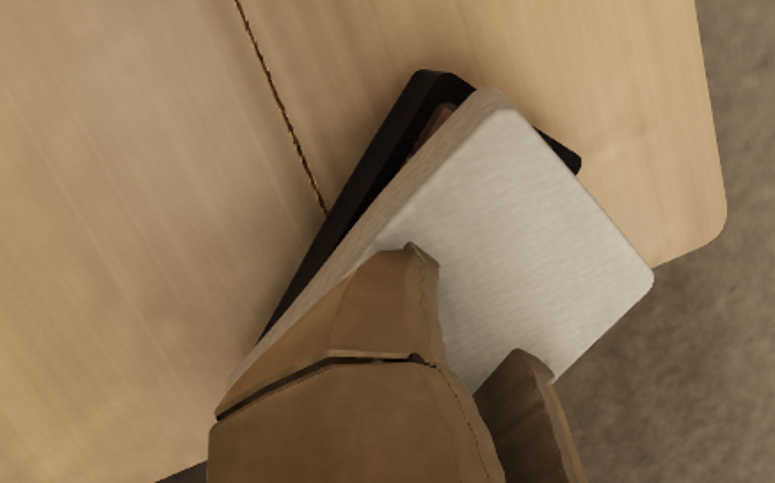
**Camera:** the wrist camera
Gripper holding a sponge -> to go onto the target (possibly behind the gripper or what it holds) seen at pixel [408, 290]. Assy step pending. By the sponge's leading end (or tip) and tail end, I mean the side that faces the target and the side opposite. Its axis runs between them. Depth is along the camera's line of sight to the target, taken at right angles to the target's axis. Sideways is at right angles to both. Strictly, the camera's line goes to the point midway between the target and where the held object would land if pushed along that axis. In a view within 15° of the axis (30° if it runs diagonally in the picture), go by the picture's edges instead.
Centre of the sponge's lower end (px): [438, 302]
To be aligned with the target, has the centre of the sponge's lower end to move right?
No
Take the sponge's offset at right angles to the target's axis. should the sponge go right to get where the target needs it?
no
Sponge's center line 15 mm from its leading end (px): [447, 335]
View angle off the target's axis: 27°
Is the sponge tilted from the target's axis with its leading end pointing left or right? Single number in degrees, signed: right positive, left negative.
6
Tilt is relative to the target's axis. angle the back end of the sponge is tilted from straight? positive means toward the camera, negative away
-9°
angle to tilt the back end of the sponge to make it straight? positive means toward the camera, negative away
+9°
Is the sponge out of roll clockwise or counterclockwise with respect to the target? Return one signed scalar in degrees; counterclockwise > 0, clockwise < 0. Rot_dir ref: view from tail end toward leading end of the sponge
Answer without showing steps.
-6
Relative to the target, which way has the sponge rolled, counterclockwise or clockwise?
Clockwise
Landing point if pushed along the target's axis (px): [430, 284]
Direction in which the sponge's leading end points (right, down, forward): [-0.16, -0.45, 0.88]
